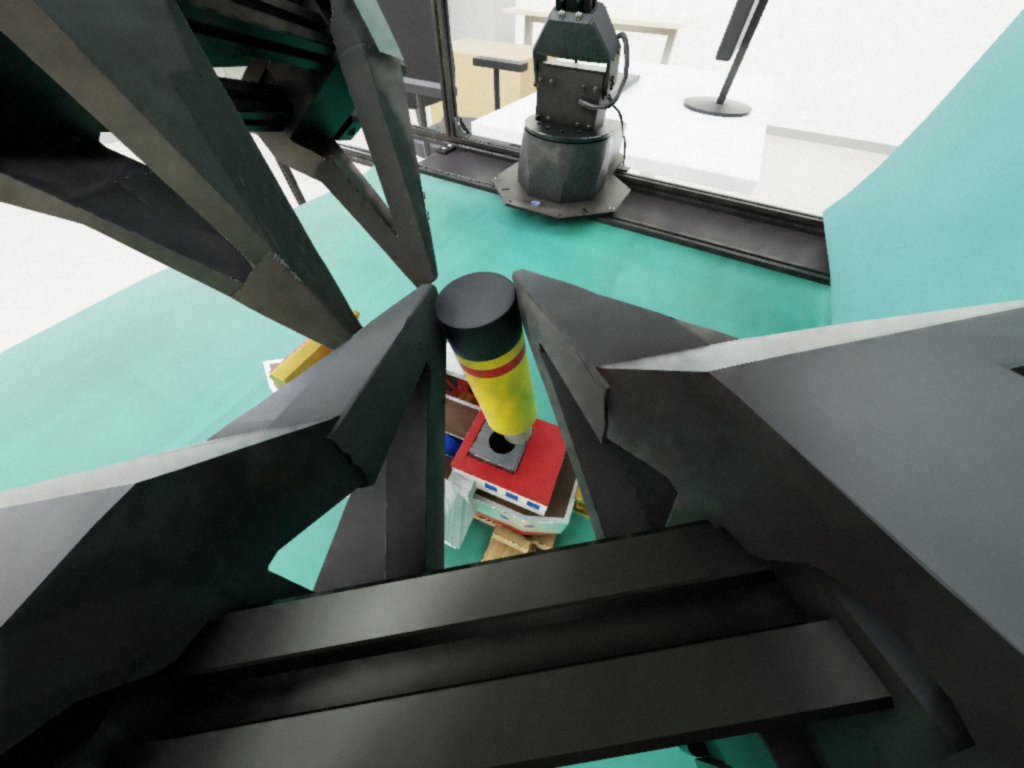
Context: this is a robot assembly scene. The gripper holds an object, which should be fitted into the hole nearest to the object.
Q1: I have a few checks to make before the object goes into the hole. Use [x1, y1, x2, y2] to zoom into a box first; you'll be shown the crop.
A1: [460, 350, 600, 490]
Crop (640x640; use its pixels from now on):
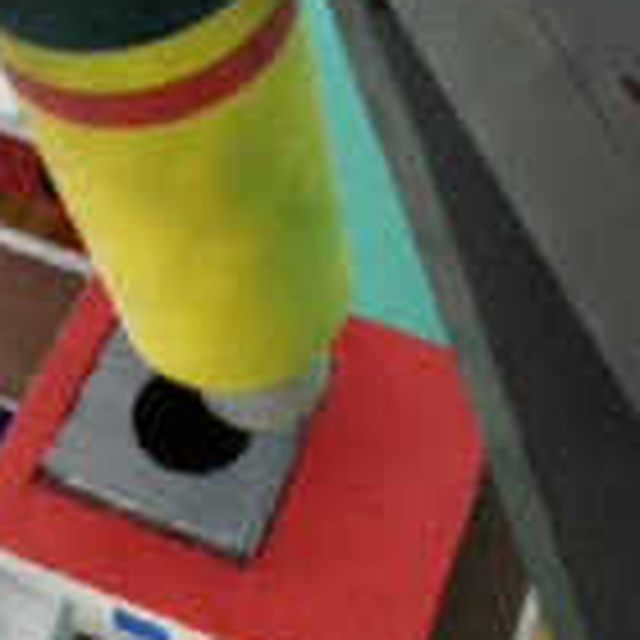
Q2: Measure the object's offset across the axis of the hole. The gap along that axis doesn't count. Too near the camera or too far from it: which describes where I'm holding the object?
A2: Too near the camera.
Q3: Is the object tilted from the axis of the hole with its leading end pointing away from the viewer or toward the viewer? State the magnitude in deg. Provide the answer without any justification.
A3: Away, 2 deg
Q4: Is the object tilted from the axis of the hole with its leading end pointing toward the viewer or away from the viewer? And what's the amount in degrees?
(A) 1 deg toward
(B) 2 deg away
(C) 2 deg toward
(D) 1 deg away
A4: B
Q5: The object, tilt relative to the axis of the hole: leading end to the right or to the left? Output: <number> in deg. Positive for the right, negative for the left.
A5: 10
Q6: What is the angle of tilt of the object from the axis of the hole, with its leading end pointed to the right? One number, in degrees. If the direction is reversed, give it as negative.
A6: 10
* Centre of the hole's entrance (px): (194,417)
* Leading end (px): (267,380)
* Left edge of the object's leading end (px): (207,382)
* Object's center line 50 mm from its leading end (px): (176,101)
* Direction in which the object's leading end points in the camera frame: [0.16, 0.56, 0.82]
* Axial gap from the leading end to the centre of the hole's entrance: 19.8 mm
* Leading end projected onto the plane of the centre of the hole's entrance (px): (260,458)
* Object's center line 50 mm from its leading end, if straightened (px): (295,80)
